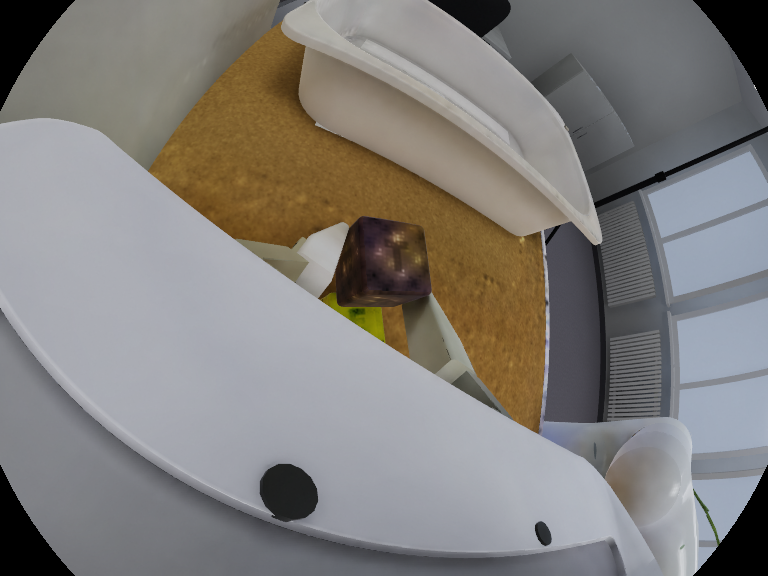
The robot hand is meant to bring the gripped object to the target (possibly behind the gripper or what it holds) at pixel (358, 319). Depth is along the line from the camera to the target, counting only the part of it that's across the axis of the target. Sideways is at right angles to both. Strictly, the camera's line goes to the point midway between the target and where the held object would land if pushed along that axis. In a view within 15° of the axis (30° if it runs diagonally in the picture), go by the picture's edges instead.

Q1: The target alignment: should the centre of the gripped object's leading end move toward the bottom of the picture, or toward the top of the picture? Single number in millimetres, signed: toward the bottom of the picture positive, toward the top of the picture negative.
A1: +22.3

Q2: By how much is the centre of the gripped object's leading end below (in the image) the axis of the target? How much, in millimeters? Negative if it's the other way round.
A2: -22.3

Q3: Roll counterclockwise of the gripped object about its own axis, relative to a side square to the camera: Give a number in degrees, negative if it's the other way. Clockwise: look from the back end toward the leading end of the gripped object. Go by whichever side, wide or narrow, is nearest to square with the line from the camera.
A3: -31
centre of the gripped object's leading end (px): (364, 275)
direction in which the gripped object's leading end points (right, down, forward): [-0.48, 0.22, 0.85]
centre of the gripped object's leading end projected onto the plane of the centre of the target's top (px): (347, 286)
